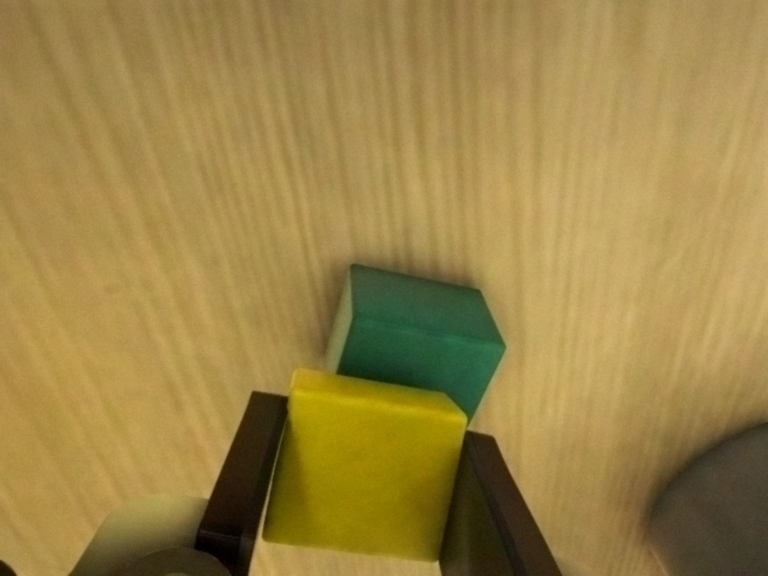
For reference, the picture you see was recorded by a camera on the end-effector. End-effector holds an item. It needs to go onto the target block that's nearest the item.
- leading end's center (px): [359, 444]
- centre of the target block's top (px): [411, 390]
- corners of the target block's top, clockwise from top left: [352, 317], [510, 346], [459, 450], [319, 430]
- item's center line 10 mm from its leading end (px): [363, 463]
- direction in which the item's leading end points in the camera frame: [-0.13, -0.05, 0.99]
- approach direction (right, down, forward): [-0.08, -0.51, 0.86]
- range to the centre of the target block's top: 11.8 cm
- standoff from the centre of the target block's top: 10.3 mm
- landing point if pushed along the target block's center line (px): [357, 409]
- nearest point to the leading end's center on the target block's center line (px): [417, 424]
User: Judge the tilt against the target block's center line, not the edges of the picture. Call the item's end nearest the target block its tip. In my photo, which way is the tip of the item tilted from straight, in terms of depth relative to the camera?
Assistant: Away from the camera
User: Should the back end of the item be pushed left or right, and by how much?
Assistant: Left, 6°
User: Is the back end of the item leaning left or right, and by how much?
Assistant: Right, 6°
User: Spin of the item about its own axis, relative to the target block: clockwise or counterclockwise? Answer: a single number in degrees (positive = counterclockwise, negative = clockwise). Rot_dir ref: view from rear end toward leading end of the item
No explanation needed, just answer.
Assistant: +1
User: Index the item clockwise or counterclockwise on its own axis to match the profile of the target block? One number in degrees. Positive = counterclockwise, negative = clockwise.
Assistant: -1
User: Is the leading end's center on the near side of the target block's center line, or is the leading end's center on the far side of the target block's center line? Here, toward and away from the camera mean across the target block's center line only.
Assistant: far side
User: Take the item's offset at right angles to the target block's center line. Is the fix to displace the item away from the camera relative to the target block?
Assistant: No
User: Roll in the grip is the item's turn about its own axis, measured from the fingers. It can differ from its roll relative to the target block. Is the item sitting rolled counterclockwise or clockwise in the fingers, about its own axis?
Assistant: counterclockwise
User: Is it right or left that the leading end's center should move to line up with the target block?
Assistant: right
